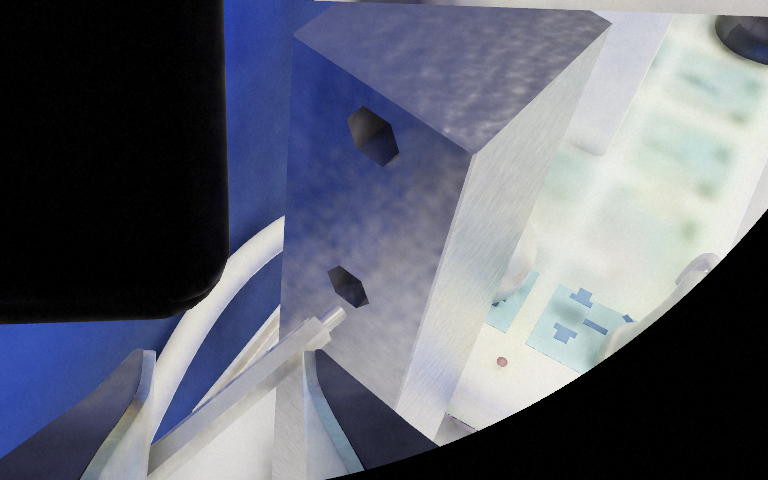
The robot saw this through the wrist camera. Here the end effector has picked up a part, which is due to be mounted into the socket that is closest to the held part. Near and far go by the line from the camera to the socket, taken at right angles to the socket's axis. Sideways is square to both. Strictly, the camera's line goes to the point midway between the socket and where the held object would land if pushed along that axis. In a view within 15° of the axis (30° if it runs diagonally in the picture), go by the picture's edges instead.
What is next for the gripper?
Tilt the part's back end 4.4° toward the bottom of the picture, pivoting on its leading end. Move the part 2.0 mm toward the top of the picture and 2.3 mm away from the viewer. Then guide it straight in.
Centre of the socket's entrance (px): (348, 287)
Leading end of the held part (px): (340, 310)
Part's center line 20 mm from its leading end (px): (251, 385)
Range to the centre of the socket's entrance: 14.9 cm
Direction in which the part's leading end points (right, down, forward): [0.67, -0.54, 0.51]
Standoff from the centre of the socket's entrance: 5.2 mm
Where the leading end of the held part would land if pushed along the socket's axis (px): (360, 291)
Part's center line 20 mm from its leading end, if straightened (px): (257, 392)
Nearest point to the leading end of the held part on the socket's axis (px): (328, 306)
